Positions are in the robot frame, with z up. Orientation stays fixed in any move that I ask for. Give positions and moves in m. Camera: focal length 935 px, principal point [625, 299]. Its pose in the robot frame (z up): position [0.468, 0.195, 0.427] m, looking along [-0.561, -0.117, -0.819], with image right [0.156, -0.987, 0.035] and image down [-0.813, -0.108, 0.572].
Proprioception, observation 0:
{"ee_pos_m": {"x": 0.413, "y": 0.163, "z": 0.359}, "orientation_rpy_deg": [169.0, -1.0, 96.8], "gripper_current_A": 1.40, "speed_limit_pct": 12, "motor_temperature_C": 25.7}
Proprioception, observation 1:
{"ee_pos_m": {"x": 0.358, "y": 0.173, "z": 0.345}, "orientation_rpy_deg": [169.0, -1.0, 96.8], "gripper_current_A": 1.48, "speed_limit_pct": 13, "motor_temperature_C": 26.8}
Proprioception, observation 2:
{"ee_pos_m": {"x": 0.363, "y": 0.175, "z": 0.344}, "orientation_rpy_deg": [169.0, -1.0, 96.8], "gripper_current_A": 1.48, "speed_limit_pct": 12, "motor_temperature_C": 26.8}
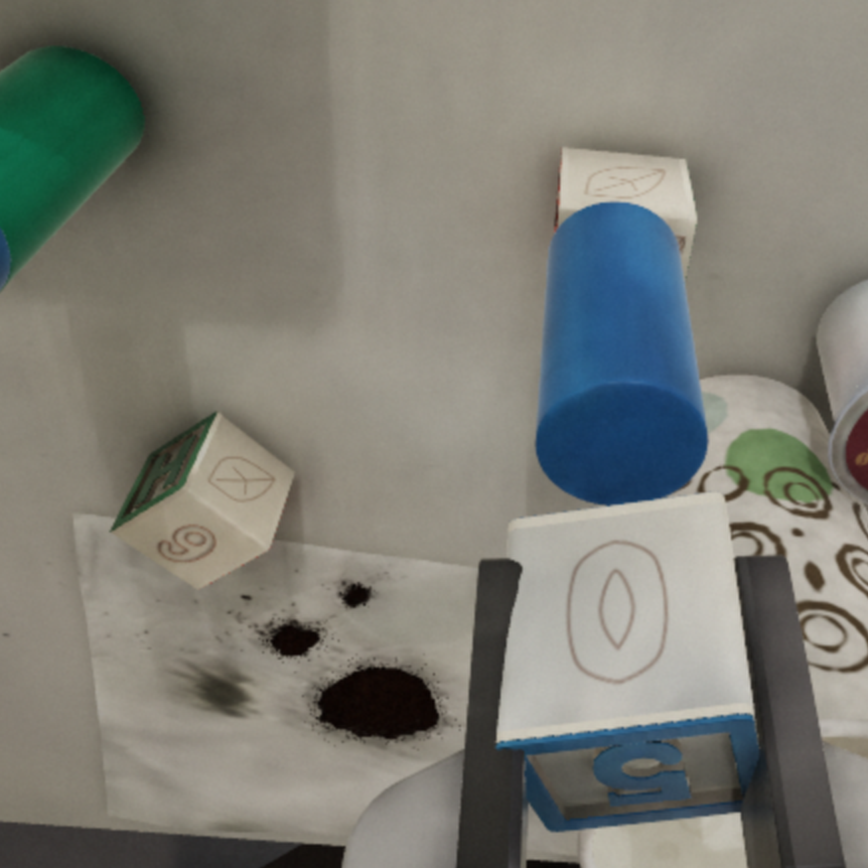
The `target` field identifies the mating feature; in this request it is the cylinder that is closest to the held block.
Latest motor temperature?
26.8 C
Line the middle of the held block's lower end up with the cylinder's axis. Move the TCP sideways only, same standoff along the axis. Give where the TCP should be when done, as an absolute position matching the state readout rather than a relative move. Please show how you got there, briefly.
Now at {"x": 0.363, "y": 0.175, "z": 0.344}
Move by {"x": -0.003, "y": 0.000, "z": 0.000}
x: 0.363 - 0.003 = 0.360
y: 0.175 + 0.000 = 0.175
z: 0.344 + 0.000 = 0.344
Final answer: {"x": 0.360, "y": 0.175, "z": 0.344}
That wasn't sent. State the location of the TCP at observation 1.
{"x": 0.358, "y": 0.173, "z": 0.345}
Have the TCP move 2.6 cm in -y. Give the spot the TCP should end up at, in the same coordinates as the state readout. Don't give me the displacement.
{"x": 0.363, "y": 0.149, "z": 0.344}
